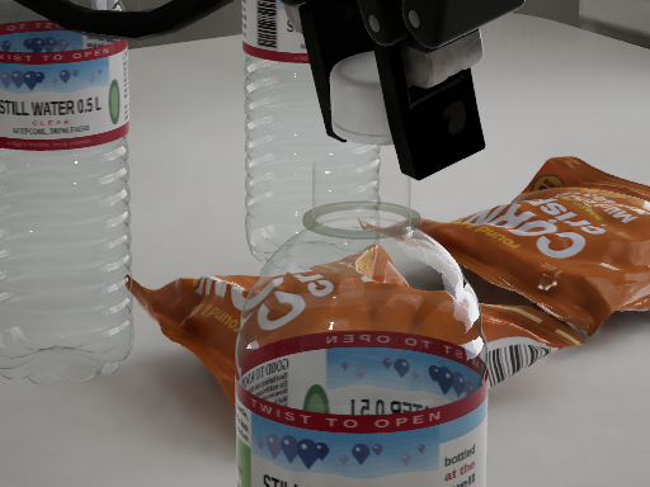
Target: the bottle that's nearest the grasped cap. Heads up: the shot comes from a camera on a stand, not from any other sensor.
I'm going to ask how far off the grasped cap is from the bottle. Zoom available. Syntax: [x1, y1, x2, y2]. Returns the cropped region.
[160, 60, 490, 390]
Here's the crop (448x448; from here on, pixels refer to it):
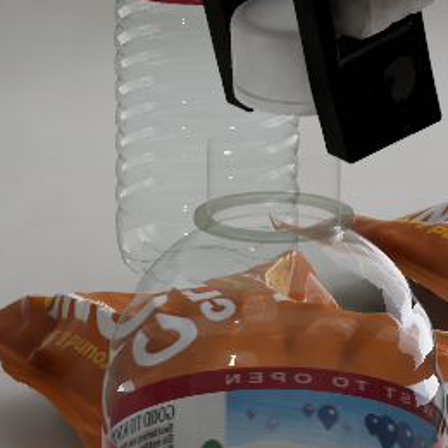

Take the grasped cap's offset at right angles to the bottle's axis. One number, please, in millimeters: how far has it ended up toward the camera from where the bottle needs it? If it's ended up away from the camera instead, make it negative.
-5 mm

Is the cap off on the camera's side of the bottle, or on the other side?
the other side

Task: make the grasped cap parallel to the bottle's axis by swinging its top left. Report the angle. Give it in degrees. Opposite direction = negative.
-4

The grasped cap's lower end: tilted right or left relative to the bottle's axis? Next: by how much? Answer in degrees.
Right, 4°

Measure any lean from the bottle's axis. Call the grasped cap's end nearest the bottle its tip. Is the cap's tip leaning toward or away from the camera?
It's leaning away from the camera.

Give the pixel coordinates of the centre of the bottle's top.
(274, 212)

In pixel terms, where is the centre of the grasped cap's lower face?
(311, 86)

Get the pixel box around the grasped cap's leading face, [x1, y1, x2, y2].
[233, 57, 388, 115]

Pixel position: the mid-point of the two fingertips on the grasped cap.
(330, 115)

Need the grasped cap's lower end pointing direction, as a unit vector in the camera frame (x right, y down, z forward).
[0.07, 0.91, 0.41]

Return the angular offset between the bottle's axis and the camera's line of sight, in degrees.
73°

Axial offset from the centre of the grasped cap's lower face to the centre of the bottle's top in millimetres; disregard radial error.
23 mm

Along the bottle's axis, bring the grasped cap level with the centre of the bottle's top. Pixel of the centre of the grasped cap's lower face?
(310, 205)
